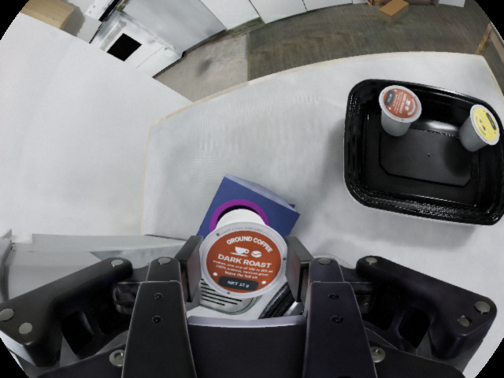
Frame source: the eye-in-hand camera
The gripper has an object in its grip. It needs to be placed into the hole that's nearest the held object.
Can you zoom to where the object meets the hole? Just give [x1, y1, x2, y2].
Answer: [170, 160, 280, 270]
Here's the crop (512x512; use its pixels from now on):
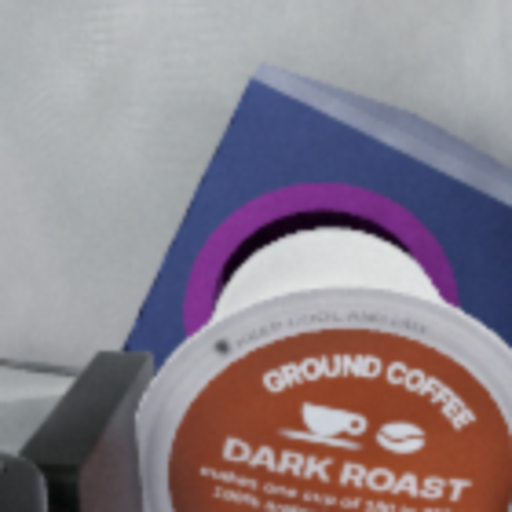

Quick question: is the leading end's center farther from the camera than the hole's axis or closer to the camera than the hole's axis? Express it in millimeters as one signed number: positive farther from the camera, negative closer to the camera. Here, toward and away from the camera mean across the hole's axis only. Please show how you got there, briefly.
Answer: Leading end at (329, 336), hole at (322, 318)
Gap along the axis ≈ 27.1 mm
Pushed straight in, it lands at (324, 287)
Its miss has a component of 30.7 px closer to the camera
Scale that way ≈ 5.01 px/mm
Offset = 30.7 / 5.01 = 6.1 mm
Answer: -6.1

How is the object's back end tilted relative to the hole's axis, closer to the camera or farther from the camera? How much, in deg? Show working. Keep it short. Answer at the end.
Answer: If it were straight, the object would be seen about 20° from end-on
It's seen about 23° from end-on
Its back end leans 23 - 20 = 3° farther from the camera, so its leading end points closer to the camera
Answer: 3° farther

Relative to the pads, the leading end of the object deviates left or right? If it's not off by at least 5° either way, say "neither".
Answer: neither
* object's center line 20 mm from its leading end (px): (334, 392)
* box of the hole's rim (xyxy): [211, 209, 432, 418]
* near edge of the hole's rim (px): (312, 210)
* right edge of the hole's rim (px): (432, 308)
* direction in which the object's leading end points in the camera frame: [-0.09, -0.19, 0.98]
